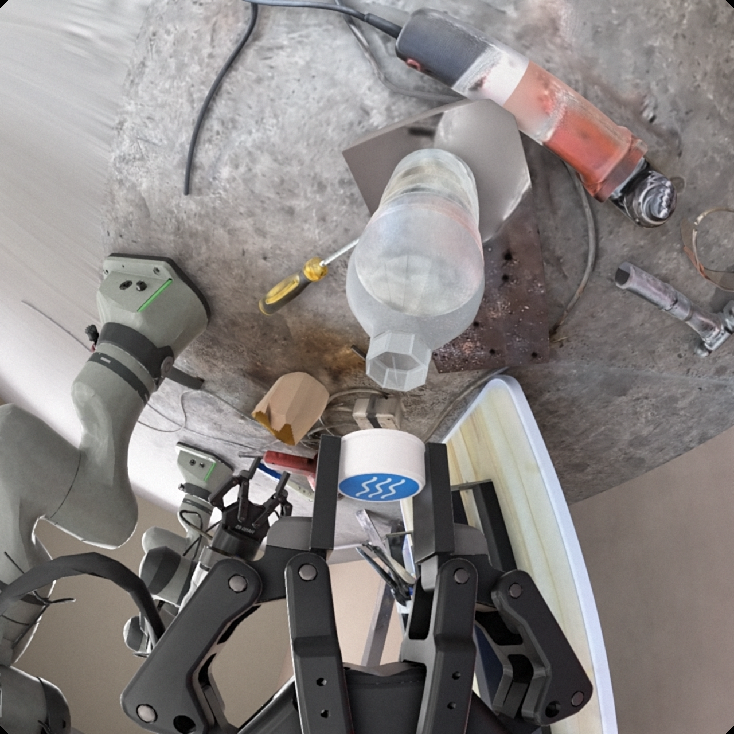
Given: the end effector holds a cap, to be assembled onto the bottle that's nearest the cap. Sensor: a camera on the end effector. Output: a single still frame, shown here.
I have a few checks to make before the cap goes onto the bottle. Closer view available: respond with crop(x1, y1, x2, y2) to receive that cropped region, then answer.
crop(270, 320, 510, 560)
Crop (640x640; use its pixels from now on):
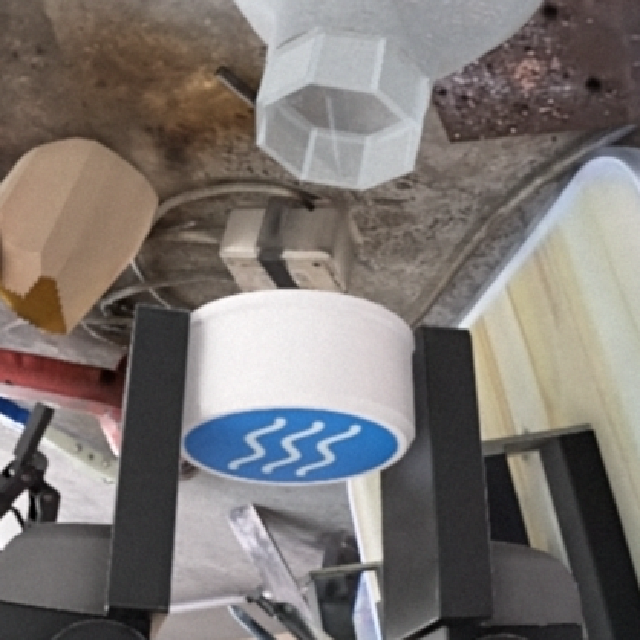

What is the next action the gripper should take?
Tilt the cap's tail end 11° to the left, pivoting on its leading end. Shift the cap 3.2 mm toward the viewer. Then slide it straight on.
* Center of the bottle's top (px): (336, 136)
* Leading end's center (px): (292, 350)
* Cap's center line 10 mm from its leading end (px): (292, 420)
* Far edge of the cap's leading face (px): (282, 398)
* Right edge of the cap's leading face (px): (412, 354)
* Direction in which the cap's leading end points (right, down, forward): [0.03, -0.76, 0.65]
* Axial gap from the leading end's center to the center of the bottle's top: 34.3 mm
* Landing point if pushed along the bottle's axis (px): (335, 150)
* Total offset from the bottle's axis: 3.2 mm
